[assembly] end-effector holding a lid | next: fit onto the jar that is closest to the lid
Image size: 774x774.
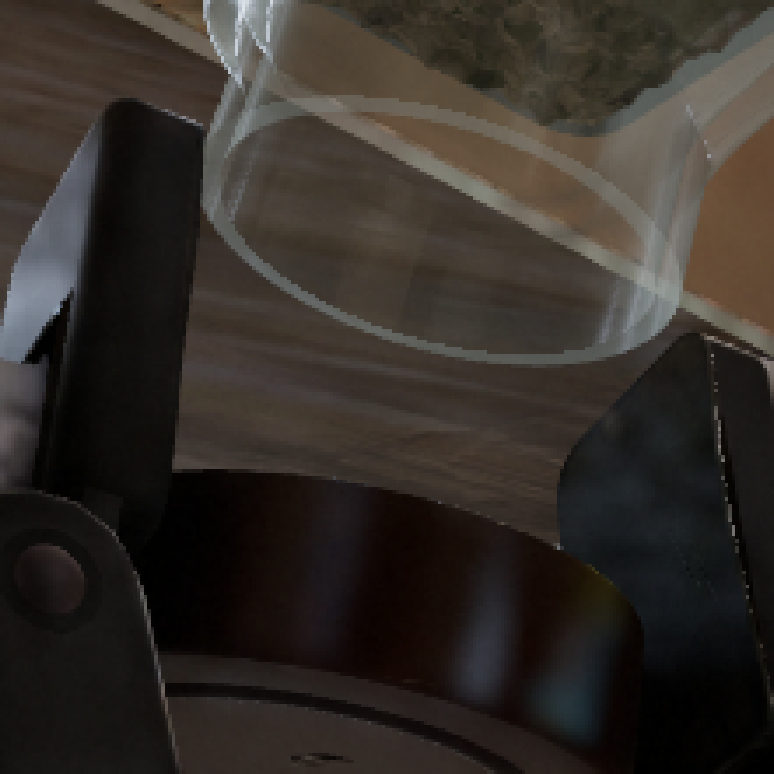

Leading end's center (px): [340, 596]
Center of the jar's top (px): [433, 242]
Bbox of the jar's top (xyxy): [197, 95, 681, 364]
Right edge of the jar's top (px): [676, 315]
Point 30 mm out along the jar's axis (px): [324, 604]
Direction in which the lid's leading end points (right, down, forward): [0.17, -0.85, 0.50]
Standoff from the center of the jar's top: 27.2 mm
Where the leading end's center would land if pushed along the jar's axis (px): [434, 278]
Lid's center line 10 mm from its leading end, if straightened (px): [301, 727]
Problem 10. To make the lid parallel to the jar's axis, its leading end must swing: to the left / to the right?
Right
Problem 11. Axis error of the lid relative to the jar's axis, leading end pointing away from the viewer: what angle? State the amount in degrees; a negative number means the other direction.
2
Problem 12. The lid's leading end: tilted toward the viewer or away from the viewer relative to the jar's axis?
Away
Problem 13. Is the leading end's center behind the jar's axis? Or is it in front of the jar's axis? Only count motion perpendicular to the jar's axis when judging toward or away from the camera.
Behind
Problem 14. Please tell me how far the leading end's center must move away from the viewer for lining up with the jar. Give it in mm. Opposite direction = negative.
-5.8
